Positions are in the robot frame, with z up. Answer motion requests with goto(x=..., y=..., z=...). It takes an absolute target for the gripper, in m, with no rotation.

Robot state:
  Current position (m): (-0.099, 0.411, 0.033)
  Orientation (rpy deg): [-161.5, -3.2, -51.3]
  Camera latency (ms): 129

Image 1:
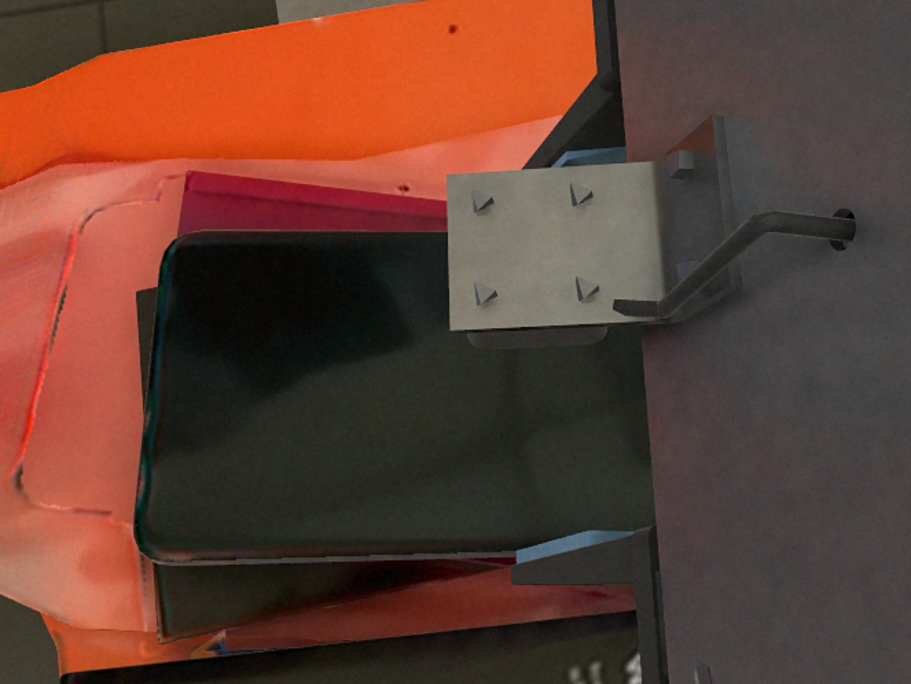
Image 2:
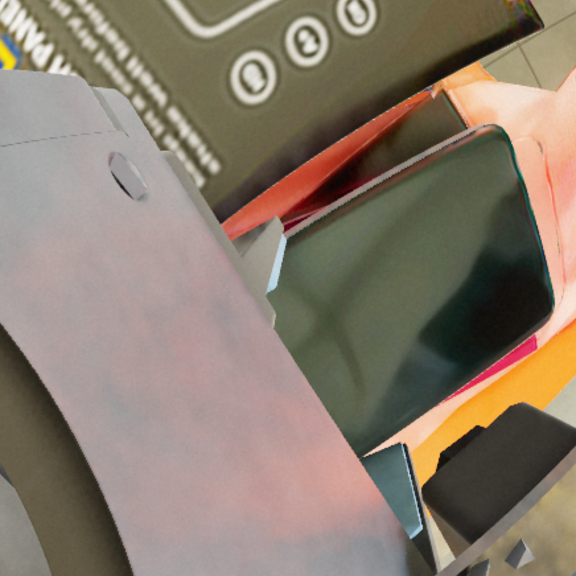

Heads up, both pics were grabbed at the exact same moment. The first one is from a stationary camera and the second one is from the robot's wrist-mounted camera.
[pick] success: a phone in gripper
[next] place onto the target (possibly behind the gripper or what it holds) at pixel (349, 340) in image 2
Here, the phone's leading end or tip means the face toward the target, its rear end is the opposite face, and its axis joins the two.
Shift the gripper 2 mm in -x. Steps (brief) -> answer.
Now at (-0.099, 0.411, 0.033)
Move by (-0.002, 0.000, 0.000)
x: -0.099 - 0.002 = -0.101
y: 0.411 + 0.000 = 0.411
z: 0.033 + 0.000 = 0.033
So: goto(x=-0.101, y=0.411, z=0.033)
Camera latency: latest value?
129 ms
